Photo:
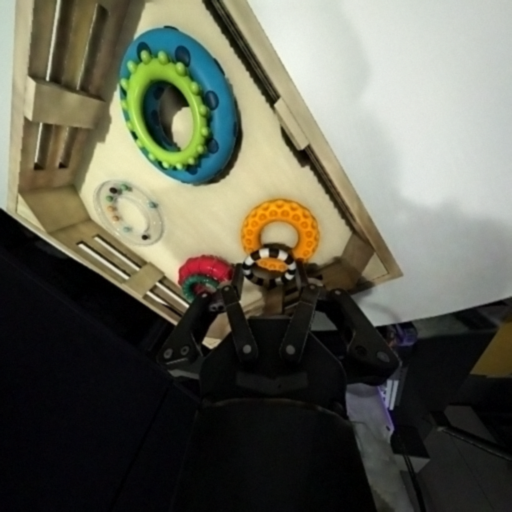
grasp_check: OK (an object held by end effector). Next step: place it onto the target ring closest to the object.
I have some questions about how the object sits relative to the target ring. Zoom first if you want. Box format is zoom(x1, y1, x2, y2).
zoom(200, 170, 340, 310)
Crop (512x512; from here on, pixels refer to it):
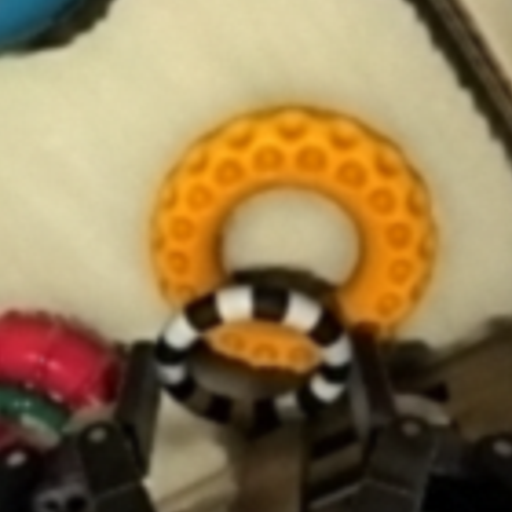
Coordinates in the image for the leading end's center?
[251, 351]
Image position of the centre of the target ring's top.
[285, 268]
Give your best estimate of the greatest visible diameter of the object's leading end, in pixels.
185 px
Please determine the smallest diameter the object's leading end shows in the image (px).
125 px
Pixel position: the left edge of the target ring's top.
[159, 253]
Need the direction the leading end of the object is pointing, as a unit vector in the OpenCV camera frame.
[0.04, -0.70, 0.72]
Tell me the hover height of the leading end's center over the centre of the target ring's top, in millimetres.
8.1 mm
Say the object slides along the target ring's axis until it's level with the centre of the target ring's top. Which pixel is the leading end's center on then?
[254, 336]
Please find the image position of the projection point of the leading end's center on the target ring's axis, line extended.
[284, 282]
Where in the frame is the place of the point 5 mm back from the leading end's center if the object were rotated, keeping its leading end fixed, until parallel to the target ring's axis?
[250, 361]
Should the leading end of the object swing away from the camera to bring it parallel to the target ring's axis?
yes
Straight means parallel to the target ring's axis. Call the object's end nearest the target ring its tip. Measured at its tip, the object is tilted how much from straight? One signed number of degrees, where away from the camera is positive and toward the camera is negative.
-11°
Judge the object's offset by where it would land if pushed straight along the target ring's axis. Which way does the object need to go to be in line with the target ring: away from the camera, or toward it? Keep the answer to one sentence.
It needs to go toward the camera.
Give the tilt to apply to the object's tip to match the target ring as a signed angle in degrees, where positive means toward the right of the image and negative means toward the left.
+7°
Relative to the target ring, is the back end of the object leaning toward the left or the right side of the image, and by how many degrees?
Toward the right side, 7 degrees
